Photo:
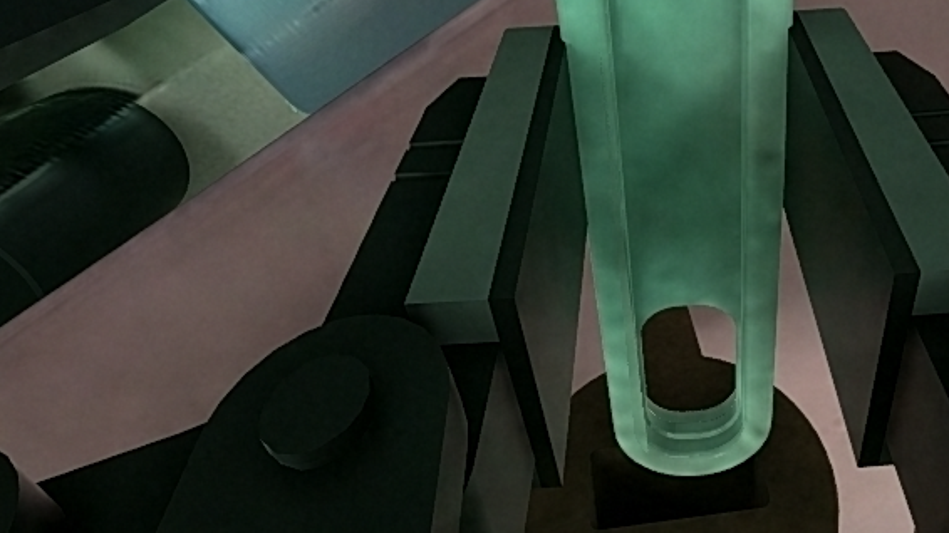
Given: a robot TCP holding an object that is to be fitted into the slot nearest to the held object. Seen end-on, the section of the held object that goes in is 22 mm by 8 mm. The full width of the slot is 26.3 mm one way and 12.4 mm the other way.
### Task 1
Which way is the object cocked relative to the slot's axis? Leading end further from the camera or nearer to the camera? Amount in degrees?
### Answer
further, 1°

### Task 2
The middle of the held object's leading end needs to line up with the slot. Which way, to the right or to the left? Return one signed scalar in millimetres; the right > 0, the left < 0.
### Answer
-2.7

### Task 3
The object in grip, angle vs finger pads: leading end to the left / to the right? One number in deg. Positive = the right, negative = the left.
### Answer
-1

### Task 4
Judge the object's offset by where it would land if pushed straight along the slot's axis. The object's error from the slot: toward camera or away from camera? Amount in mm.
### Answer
Toward camera, 2.2 mm.

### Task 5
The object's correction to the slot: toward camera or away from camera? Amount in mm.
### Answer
Away from camera, 2.2 mm.

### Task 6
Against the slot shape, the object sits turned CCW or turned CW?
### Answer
CW

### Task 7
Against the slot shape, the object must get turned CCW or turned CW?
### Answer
CCW
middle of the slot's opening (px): x=676, y=477
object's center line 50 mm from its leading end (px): x=680, y=153
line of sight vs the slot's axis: 36°
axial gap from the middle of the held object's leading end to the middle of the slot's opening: 7.9 mm
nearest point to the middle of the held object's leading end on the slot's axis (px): x=674, y=439
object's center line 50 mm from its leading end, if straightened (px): x=683, y=149
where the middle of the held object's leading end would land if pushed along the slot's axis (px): x=694, y=490
